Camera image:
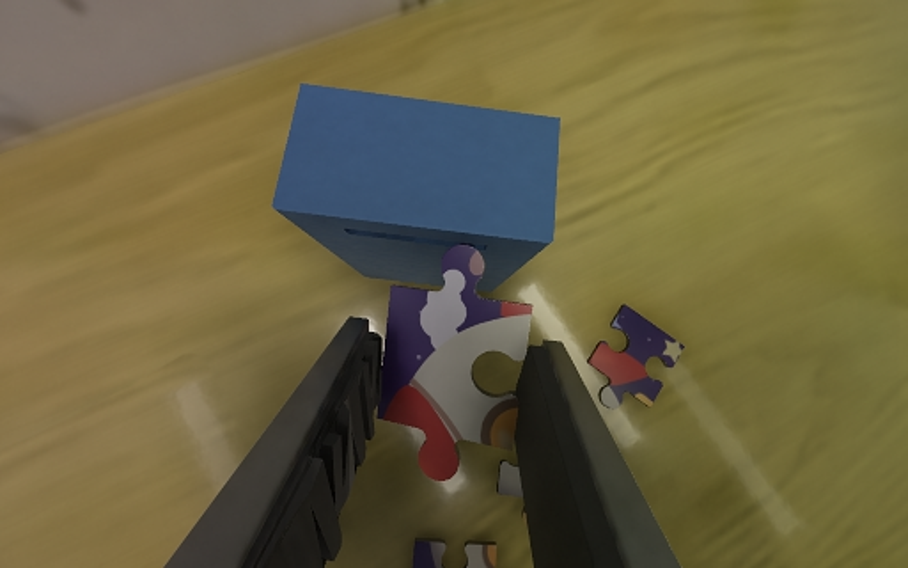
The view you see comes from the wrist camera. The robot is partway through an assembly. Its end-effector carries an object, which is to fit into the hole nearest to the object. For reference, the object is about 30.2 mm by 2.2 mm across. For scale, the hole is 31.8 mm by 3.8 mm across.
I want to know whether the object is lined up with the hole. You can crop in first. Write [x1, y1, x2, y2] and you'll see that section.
[260, 28, 800, 568]
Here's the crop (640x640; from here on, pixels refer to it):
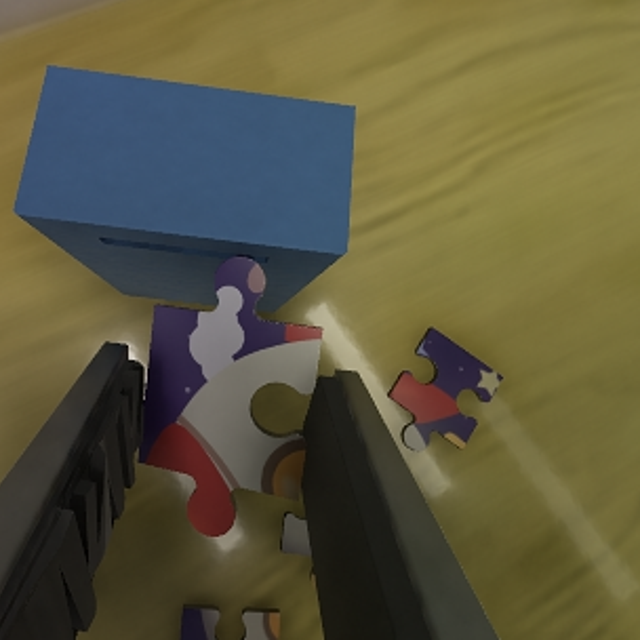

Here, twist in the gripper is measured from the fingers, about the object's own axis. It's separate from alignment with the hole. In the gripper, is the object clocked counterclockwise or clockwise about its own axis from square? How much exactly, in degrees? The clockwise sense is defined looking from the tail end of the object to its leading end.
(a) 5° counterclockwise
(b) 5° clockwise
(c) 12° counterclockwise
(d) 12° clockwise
c

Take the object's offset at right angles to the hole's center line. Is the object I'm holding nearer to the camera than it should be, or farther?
It's nearer than it should be.

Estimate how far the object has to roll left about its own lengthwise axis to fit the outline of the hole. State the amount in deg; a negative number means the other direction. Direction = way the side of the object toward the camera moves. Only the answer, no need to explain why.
-13

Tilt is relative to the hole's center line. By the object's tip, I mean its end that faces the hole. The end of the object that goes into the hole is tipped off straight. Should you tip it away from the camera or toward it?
away

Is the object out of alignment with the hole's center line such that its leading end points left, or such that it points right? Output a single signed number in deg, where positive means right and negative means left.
0
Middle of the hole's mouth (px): (184, 250)
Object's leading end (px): (243, 256)
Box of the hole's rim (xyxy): [97, 236, 269, 263]
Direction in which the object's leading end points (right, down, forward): [0.12, -0.99, -0.07]
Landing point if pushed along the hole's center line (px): (243, 249)
